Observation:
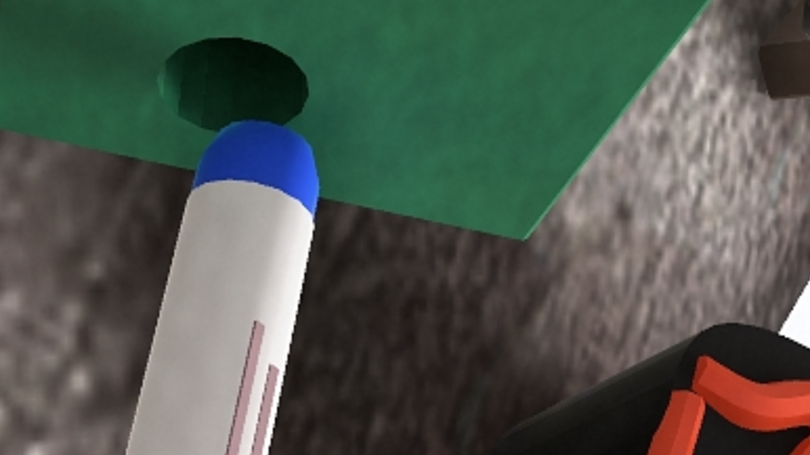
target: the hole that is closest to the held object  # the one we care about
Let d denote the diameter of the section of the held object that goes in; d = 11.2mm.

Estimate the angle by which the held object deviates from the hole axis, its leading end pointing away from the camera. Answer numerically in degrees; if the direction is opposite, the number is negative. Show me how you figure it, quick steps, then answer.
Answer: If it were straight, the held object would be seen about 53° from end-on
It's seen about 59° from end-on
Its rear end leans 59 - 53 = 6° further from the camera, so its leading end points nearer to the camera
=> -6
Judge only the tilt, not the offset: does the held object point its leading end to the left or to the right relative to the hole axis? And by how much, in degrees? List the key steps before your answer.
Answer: Leading end at [268, 131]
20 mm back along its center line: [224, 328]
If it were straight, that would be at [254, 321]
The difference has a component of 28.8 px to the left
At about 11.81 px/mm, that's 28.8 / 11.81 = 2.4 mm
Its rear end leans asin(2.4 / 20) = 7° that way, so its leading end points to the right
=> 7 deg right
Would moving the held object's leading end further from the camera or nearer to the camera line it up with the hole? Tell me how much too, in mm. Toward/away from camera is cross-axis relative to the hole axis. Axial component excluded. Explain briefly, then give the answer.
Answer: Leading end at [268, 131], hole at [233, 87]
Gap along the axis ≈ 2.9 mm
Pushed straight in, it lands at [270, 105]
Its miss has a component of 14.7 px further from the camera
Scale that way ≈ 6.97 px/mm
Offset = 14.7 / 6.97 = 2.1 mm
=> 2.1 mm nearer
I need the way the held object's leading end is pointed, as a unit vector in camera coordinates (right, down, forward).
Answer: [0.19, -0.90, 0.40]
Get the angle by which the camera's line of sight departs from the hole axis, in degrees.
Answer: 51
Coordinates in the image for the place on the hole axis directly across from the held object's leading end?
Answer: [230, 113]
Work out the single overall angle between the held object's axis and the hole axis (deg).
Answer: 9
